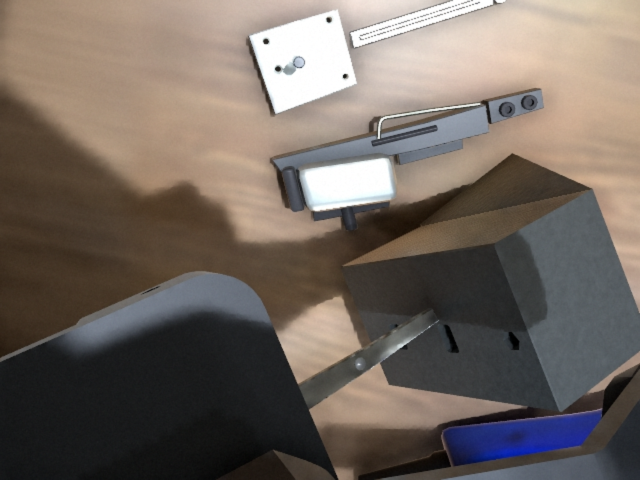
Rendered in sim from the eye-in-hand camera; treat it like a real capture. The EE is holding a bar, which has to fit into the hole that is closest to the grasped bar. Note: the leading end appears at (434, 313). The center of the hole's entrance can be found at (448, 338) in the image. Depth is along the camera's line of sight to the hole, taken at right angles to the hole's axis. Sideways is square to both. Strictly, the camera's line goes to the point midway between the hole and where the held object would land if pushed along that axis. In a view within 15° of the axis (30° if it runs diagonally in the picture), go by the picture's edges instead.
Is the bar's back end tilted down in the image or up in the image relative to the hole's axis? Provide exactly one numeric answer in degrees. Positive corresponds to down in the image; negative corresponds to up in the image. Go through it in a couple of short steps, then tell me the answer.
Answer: Leading end at (434, 313)
50 mm back along its center line: (310, 391)
If it were straight, that would be at (307, 388)
The difference has a component of 3.5 px down in the image
At about 3.55 px/mm, that's 3.5 / 3.55 = 1.0 mm
Its back end leans asin(1.0 / 50) = 1° that way, so its leading end points up in the image
=> 1
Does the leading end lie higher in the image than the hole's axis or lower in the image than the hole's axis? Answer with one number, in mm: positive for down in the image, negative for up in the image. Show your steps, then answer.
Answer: Leading end at (434, 313), hole at (448, 338)
Gap along the axis ≈ 1.0 mm
Pushed straight in, it lands at (436, 312)
Its miss has a component of 28.2 px up in the image
Scale that way ≈ 3.17 px/mm
Offset = 28.2 / 3.17 = 8.9 mm
=> -8.9
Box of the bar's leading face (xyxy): [429, 306, 439, 320]
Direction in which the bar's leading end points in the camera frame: [0.79, -0.39, 0.47]
